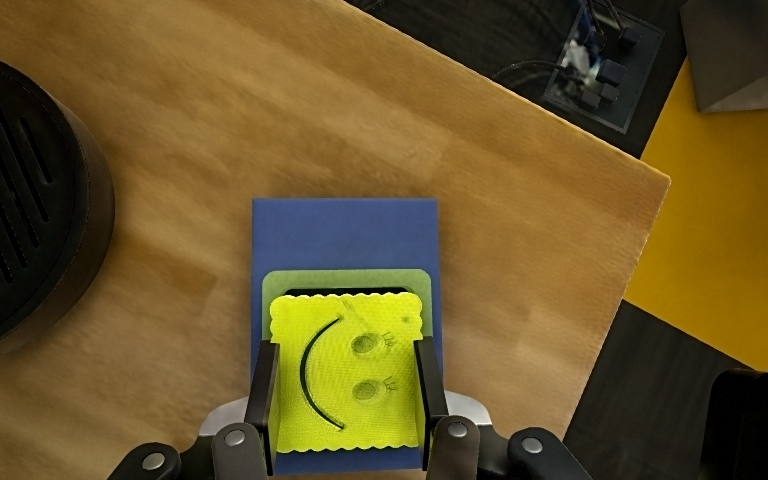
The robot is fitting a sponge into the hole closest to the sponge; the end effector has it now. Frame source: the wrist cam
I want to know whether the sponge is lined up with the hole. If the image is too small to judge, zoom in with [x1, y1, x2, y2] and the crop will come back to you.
[230, 230, 480, 480]
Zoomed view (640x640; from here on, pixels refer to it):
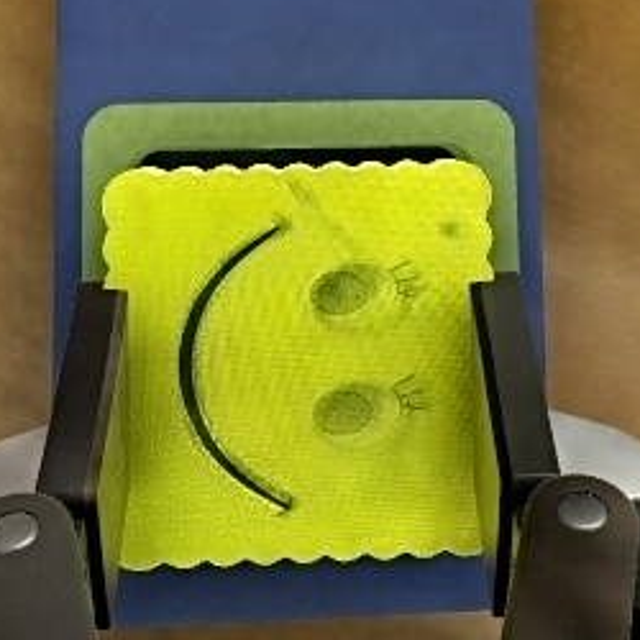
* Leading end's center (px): [302, 338]
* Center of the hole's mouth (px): [304, 320]
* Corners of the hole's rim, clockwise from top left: [126, 147], [473, 141], [483, 496], [124, 511]
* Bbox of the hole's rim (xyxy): [124, 141, 483, 511]
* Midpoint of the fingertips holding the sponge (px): [301, 326]
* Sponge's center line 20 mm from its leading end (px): [301, 361]
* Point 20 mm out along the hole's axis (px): [309, 332]
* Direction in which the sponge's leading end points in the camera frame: [-0.06, 0.07, 1.00]
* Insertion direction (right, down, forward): [-0.10, 0.13, 0.99]
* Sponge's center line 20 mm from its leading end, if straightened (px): [307, 351]
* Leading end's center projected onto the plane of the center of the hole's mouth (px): [301, 336]

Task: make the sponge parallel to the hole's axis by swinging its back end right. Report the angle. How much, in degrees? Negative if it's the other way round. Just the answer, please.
2

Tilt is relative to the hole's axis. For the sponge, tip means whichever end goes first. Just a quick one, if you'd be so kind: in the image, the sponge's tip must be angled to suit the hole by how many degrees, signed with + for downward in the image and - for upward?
+4°

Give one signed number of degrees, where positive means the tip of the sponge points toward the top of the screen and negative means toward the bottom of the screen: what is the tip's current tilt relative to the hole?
4

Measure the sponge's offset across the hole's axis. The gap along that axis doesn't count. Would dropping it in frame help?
No

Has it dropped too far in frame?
Yes
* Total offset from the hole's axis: 2.2 mm
